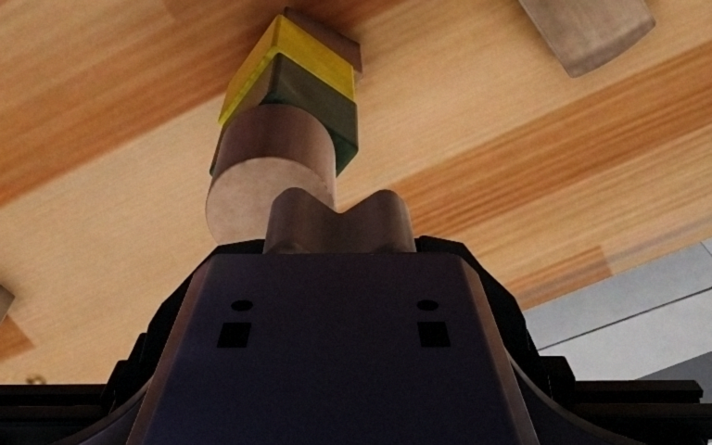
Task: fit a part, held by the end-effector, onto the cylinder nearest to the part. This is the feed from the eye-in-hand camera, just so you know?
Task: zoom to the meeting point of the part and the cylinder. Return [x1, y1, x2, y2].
[130, 10, 550, 430]
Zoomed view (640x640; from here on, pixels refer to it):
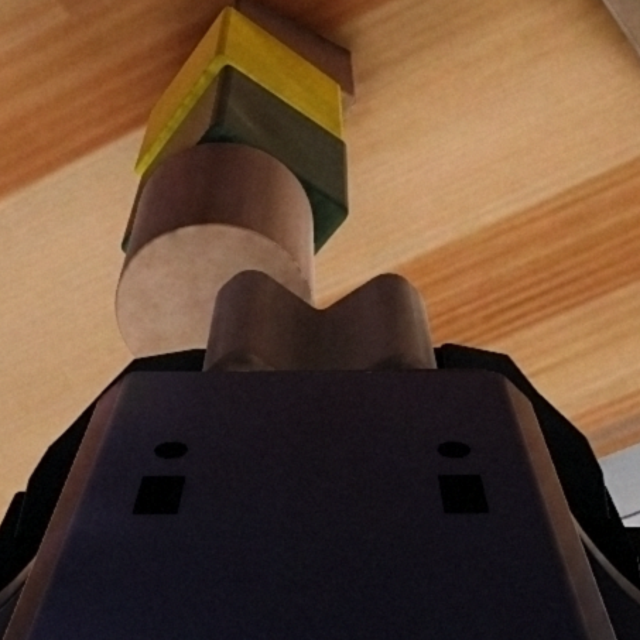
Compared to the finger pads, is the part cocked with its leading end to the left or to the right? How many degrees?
Can't tell exactly from this view: probably between 27 degrees left and 15 degrees right. I'd look again from closer, or from another side.
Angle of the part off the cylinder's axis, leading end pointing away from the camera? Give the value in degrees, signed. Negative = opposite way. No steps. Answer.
+7
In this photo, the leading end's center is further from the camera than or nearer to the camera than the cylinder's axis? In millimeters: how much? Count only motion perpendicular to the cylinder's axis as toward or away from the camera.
nearer, 6.5 mm
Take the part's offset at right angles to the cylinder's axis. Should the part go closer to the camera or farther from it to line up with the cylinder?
Farther
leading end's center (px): [318, 366]
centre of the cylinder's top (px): [215, 313]
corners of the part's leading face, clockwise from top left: [214, 268], [426, 273], [414, 457], [216, 453]
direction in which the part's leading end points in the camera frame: [-0.02, -0.41, 0.91]
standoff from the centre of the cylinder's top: 21.8 mm
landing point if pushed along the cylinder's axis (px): [318, 281]
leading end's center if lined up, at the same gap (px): [202, 400]
